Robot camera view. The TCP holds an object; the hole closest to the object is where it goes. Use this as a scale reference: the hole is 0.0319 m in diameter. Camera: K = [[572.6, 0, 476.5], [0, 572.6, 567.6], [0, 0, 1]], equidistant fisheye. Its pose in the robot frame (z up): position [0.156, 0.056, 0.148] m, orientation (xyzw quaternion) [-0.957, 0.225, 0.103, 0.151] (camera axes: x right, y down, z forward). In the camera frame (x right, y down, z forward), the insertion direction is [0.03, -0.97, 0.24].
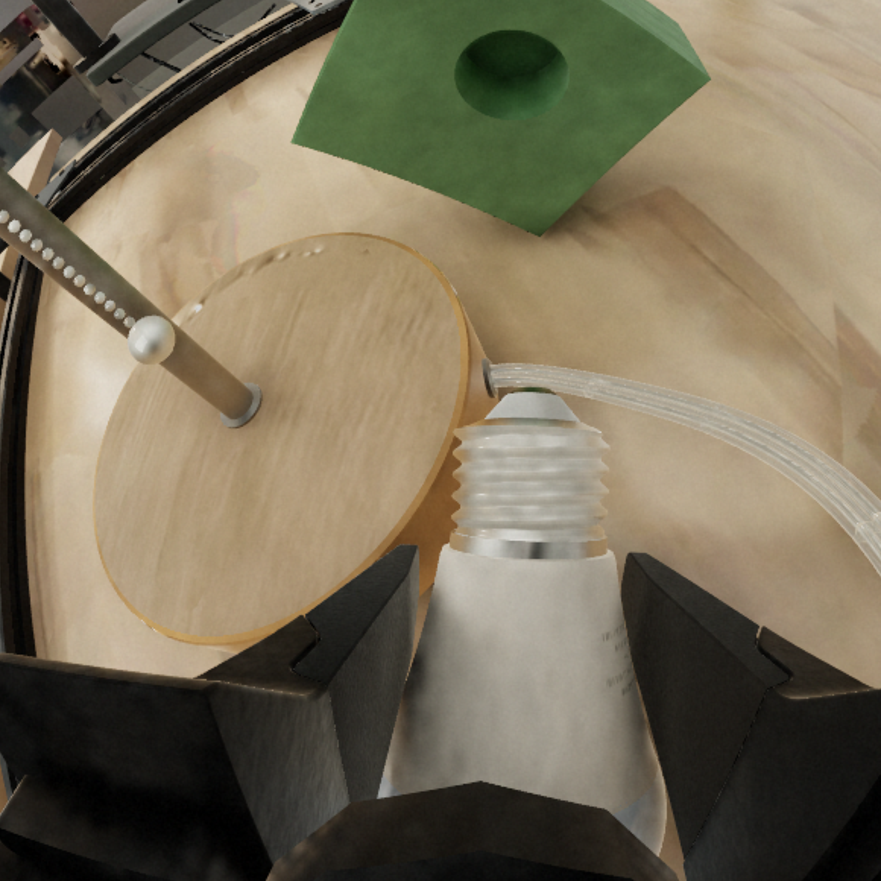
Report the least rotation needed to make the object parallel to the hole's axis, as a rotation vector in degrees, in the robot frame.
[-20, 10, 6]
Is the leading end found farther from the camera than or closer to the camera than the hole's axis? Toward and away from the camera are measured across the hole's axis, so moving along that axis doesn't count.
Farther
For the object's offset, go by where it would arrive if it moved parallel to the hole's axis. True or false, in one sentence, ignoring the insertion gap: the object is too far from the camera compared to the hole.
True, it is too far from the camera.
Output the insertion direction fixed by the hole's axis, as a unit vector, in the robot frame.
[0.44, 0.90, 0.00]
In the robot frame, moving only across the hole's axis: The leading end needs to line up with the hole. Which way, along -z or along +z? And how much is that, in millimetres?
3 mm +z
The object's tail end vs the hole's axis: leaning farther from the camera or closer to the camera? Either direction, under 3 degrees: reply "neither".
Farther
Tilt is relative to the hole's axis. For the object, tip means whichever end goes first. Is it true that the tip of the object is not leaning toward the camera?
No
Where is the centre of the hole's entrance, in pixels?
x=511, y=76
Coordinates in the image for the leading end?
x=533, y=388
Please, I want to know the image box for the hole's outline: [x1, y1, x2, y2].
[454, 29, 569, 120]
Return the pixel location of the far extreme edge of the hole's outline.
x=513, y=120
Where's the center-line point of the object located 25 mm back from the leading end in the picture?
x=528, y=534
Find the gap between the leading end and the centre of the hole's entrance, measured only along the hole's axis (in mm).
108
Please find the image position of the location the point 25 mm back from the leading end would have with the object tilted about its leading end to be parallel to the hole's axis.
x=533, y=527
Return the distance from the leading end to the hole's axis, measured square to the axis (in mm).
4
